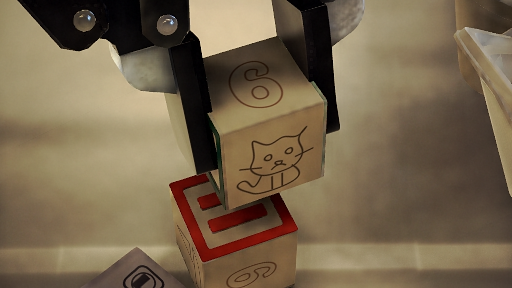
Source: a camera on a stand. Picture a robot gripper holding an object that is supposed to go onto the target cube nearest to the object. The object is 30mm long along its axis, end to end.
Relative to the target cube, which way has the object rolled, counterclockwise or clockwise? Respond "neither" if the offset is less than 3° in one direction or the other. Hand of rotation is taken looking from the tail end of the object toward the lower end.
neither
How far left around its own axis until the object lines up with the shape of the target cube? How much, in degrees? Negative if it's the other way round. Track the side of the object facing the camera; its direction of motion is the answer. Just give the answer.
1.1
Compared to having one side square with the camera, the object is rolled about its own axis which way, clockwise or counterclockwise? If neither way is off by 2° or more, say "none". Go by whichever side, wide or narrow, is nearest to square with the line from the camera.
counterclockwise
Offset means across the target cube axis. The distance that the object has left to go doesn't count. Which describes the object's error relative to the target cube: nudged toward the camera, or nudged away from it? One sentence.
It's nudged away from the camera.
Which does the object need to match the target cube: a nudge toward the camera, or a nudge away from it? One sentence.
It needs a nudge toward the camera.
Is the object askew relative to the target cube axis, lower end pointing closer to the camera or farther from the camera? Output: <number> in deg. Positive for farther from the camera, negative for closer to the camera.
-3.6
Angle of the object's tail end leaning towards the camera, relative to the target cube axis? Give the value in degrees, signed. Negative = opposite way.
-3.6
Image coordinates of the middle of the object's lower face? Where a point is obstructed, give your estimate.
(254, 158)
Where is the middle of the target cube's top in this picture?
(232, 205)
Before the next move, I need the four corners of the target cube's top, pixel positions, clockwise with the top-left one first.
(167, 182), (259, 153), (299, 229), (202, 263)
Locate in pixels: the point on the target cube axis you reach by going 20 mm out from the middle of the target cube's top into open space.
(230, 162)
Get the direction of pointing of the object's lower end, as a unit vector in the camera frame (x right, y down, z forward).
[0.03, 0.68, 0.73]
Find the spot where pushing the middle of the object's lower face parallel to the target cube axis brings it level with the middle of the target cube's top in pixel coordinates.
(255, 177)
